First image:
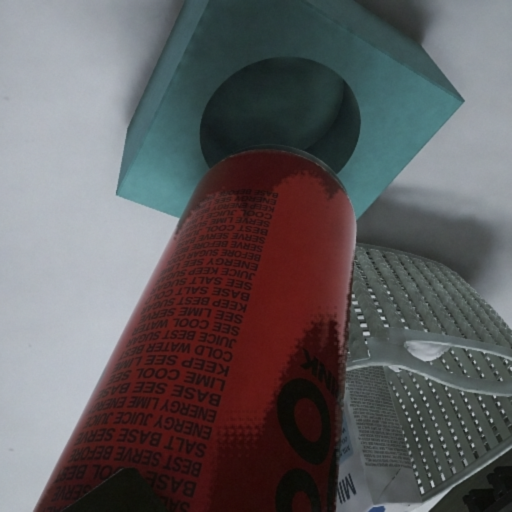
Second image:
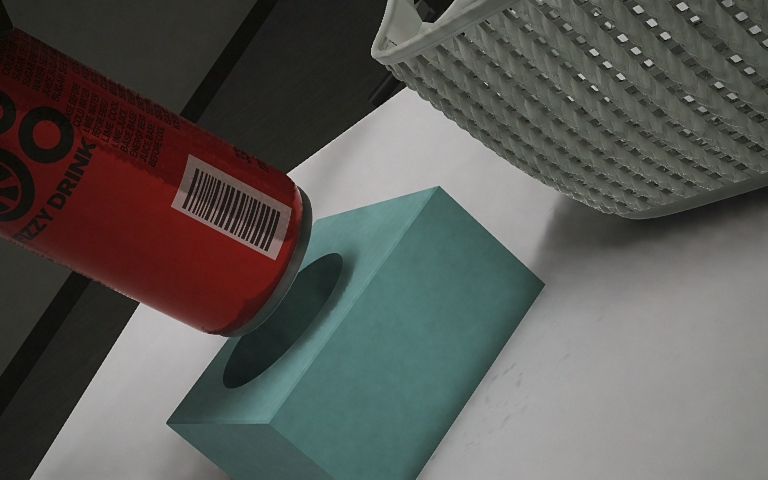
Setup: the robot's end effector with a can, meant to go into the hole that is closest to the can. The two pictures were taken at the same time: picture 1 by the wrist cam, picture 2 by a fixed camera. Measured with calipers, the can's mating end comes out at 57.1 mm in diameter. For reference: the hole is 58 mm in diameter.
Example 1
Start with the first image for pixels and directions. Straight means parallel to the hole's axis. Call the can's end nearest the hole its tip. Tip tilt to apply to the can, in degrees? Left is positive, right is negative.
+15°
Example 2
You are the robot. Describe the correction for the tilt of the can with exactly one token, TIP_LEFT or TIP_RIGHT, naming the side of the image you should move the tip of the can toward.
TIP_LEFT
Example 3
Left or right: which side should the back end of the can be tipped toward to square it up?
Right
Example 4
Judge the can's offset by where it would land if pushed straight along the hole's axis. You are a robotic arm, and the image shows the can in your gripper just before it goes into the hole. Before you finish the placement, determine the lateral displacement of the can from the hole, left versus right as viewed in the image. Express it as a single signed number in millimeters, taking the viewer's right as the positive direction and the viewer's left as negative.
-7 mm
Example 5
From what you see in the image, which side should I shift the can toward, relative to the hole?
The right
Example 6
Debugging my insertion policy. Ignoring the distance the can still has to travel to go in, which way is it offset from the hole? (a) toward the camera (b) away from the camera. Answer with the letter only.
b
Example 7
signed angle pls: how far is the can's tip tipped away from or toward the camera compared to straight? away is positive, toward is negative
+6°
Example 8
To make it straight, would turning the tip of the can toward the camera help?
Yes
